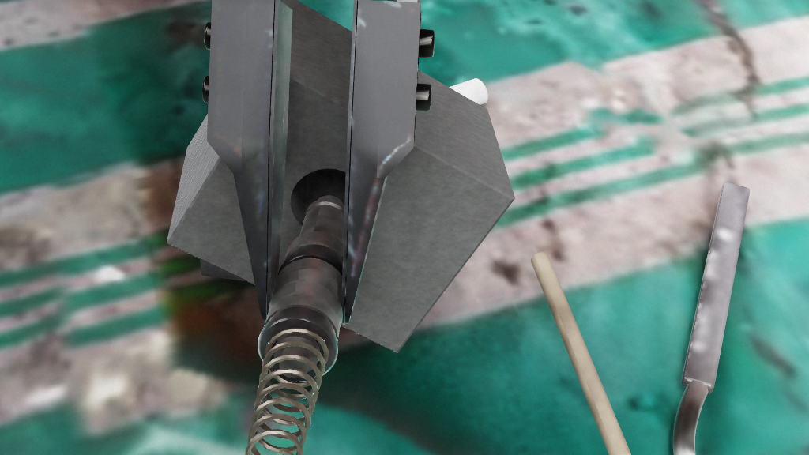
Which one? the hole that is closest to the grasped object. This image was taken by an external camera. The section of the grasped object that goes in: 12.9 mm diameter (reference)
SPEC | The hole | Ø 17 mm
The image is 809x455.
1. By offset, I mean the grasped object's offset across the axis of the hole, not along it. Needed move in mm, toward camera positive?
-2 mm
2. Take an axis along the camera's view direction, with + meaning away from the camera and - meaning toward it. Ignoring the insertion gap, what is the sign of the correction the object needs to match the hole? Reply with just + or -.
+
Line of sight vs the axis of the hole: 29°
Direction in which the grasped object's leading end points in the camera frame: [0.04, -0.46, 0.89]
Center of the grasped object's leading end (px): (329, 209)
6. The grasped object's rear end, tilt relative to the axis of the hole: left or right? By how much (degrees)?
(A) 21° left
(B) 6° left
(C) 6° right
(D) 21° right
B
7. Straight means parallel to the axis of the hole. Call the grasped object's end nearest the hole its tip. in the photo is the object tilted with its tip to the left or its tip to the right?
right
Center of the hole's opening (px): (328, 202)
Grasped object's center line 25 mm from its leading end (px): (316, 264)
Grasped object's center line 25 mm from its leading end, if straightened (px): (330, 269)
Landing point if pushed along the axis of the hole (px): (329, 195)
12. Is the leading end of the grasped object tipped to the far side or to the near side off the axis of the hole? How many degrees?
Far side, 3°
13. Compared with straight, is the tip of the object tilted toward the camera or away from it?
The tip is tilted 3° away from the camera.
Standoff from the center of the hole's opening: 6 mm
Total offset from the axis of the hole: 2 mm
